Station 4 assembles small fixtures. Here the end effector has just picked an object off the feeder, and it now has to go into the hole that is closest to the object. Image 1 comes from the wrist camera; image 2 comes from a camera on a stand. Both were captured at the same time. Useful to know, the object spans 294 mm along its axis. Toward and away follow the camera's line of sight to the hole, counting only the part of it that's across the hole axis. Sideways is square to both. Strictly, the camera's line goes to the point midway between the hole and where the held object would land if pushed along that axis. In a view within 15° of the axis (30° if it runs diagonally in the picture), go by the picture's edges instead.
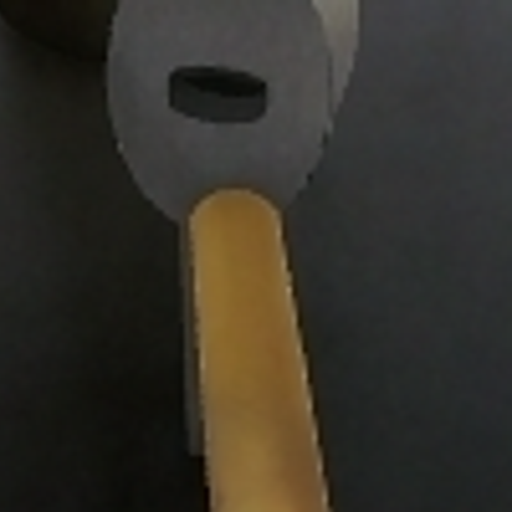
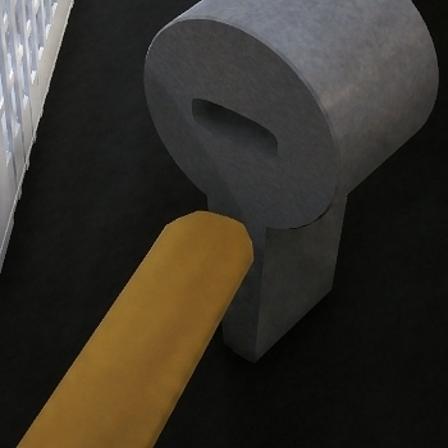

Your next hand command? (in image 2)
Tilt the object's back end 15° toward the top of the picture and 7° to the far side, pivoting on its leading end. Shift the object 13.8 mm toward the top of the picture and 6.9 mm to the near side. Then guide it straight in.
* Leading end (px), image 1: [232, 205]
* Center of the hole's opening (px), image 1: [217, 96]
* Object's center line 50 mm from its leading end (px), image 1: [246, 342]
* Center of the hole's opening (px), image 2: [233, 128]
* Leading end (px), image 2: [220, 223]
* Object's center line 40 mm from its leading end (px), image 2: [133, 368]
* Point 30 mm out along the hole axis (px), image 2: [136, 205]
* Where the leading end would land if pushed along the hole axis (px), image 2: [260, 189]
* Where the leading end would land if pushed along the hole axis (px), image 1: [244, 177]

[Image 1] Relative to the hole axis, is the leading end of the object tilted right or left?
Left
